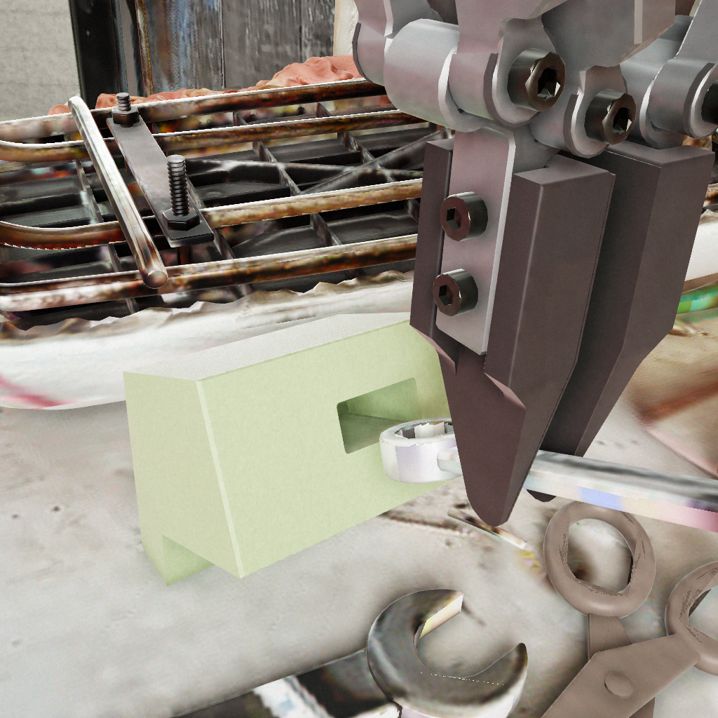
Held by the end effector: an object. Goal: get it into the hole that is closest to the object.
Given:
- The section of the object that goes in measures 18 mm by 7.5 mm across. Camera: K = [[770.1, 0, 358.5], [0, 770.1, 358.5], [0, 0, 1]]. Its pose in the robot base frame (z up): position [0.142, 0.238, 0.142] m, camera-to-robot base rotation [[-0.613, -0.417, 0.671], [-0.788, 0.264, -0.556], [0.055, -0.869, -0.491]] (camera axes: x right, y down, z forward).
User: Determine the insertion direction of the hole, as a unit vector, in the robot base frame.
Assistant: [0.91, 0.00, -0.41]
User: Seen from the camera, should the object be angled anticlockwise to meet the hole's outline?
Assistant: Yes
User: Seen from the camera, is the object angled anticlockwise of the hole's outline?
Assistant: No
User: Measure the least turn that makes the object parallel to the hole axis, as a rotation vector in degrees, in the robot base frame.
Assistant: [0, 0, 0]
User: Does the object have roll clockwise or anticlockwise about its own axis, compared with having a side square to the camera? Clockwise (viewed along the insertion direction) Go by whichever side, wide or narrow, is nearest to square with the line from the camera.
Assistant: Anticlockwise
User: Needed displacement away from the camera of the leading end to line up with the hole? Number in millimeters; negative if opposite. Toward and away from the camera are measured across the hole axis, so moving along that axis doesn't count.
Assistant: 5.2
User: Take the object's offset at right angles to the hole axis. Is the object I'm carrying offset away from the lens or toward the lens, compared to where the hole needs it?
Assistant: It's offset toward the lens.
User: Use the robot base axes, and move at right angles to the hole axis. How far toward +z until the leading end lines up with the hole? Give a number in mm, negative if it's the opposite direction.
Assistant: 2.1
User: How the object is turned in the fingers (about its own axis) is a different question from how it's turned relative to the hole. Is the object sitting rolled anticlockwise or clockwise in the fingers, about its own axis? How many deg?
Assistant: 3 degrees clockwise
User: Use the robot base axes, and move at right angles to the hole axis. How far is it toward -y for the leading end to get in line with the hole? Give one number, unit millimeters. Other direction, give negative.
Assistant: 6.9
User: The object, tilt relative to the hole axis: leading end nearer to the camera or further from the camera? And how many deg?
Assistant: 0 degrees
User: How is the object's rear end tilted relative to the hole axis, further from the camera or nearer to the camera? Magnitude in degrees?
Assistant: 0 degrees
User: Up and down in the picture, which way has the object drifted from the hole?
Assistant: Down
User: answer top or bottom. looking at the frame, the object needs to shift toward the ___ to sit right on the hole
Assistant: top
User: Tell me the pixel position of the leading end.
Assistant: (399,442)
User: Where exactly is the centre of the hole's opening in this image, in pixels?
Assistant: (381,414)
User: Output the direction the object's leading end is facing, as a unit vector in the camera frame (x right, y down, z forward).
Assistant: [-0.58, -0.03, 0.81]
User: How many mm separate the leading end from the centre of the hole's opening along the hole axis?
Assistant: 13.9 mm
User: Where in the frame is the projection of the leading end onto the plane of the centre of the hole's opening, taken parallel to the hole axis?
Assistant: (358,435)
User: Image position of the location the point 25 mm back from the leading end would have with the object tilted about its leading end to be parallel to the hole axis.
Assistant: (492,460)
